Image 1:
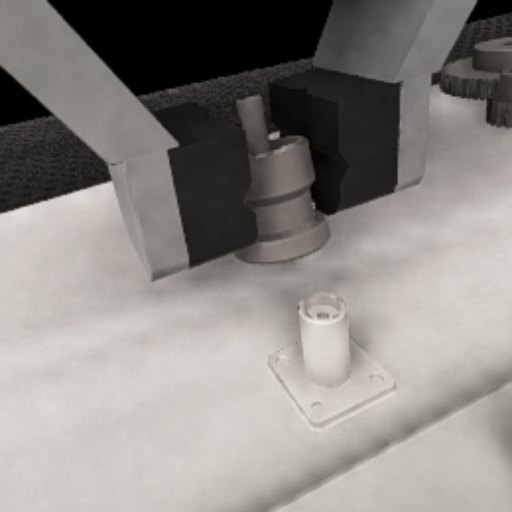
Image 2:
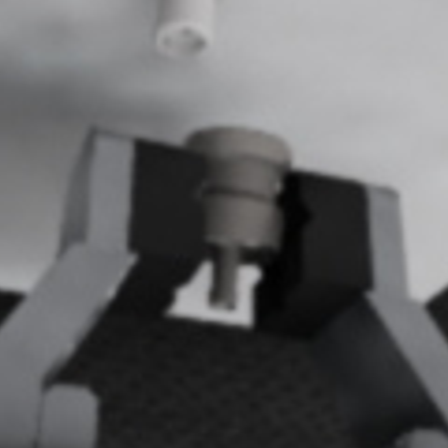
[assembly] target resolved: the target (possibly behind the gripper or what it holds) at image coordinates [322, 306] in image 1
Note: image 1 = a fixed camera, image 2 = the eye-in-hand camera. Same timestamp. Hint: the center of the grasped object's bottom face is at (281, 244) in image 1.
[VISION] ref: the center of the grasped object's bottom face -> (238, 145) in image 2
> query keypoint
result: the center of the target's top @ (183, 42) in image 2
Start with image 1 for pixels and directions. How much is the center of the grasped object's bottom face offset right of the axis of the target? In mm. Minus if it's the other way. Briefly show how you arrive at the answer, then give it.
Leading end at (281, 244), target at (322, 306)
Gap along the axis ≈ 17.1 mm
Pushed straight on, it lands at (292, 332)
Its miss has a component of 32.3 px left
Scale that way ≈ 5.99 px/mm
Offset = 32.3 / 5.99 = 5.4 mm
=> -5.4
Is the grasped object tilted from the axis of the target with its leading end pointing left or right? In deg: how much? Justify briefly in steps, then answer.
Leading end at (281, 244)
20 mm back along its center line: (251, 113)
If it were straight, that would be at (264, 115)
The difference has a component of 14.7 px left
At about 7.39 px/mm, that's 14.7 / 7.39 = 2.0 mm
Its rear end leans asin(2.0 / 20) = 6° that way, so its leading end points right
=> Right, 6 degrees
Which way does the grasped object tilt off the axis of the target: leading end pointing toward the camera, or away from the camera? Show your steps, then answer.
If it were straight, the grasped object would be seen about 58° from end-on
It's seen about 70° from end-on
Its rear end leans 70 - 58 = 12° away from the camera, so its leading end points toward the camera
=> Toward
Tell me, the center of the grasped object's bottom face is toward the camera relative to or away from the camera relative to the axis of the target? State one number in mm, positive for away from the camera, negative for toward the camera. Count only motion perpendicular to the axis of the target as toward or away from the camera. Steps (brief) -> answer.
Image 1: leading end at (281, 244), target at (322, 306)
Image 2: leading end at (238, 145), target at (183, 42)
Let g be the gap along the axis, d the offset away from image 1's camera, and s the offset to the right in image 1
s ≈ -5.4 mm
In image 1 it looks 9.1 mm out along the axis: 0.77 g + 0.64 d + 0.03 s = 9.1
In image 2 it looks 8.1 mm across the axis (right is positive): -0.7 d - 0.71 s = 8.1
Solving: g = 17.1 mm, d = -6.1 mm
=> -6.1
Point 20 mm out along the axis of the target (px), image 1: (313, 205)
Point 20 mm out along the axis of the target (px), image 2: (176, 163)
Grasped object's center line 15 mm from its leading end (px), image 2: (227, 254)
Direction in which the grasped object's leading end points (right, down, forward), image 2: [0.09, -0.94, 0.33]
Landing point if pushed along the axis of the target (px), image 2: (240, 43)
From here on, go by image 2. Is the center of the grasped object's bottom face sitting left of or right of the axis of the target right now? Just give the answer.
Right
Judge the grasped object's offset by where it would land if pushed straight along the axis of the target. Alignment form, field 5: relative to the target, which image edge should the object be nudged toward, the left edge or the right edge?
Left edge
